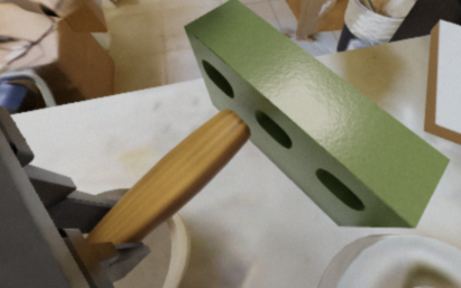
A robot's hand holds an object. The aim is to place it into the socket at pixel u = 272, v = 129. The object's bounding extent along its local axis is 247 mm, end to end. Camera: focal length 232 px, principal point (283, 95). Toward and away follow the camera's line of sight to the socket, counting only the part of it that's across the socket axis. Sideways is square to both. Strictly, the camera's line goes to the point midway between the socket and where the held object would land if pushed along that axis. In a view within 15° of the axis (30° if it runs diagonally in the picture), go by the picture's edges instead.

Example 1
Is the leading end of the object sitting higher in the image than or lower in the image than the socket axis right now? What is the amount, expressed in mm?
Higher, 18.1 mm
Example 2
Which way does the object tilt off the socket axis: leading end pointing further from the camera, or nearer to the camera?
Nearer
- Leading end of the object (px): (240, 120)
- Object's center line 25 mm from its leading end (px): (210, 148)
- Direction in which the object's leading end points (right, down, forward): [0.68, -0.65, 0.35]
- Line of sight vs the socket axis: 73°
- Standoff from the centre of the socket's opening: 8.3 mm
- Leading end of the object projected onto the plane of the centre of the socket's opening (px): (249, 112)
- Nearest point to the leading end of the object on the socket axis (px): (263, 138)
